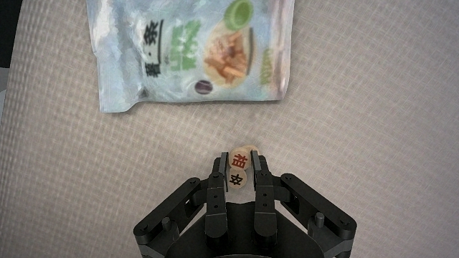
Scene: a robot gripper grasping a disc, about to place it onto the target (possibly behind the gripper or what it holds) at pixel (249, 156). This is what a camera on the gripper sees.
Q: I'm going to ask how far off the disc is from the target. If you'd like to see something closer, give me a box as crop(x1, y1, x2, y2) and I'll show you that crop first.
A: crop(200, 100, 300, 200)
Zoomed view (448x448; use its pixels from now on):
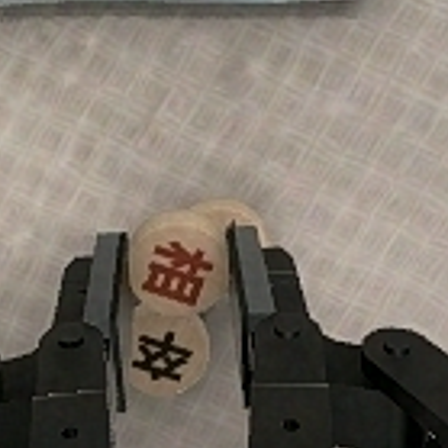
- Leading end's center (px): [178, 253]
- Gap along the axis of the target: 10.0 mm
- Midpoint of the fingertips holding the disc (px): [179, 281]
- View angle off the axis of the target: 20°

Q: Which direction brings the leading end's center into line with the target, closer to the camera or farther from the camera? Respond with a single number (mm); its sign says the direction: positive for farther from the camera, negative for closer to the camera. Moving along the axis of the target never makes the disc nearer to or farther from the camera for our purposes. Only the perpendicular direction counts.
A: 4.9

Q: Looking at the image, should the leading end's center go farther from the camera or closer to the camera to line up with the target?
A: Farther
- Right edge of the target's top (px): [268, 247]

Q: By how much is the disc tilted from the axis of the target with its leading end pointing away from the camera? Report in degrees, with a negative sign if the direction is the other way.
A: -3
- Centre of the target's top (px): [221, 253]
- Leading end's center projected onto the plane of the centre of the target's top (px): [177, 239]

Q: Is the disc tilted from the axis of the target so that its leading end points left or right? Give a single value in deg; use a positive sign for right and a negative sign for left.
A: 1
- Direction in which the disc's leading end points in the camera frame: [0.05, -0.25, 0.97]
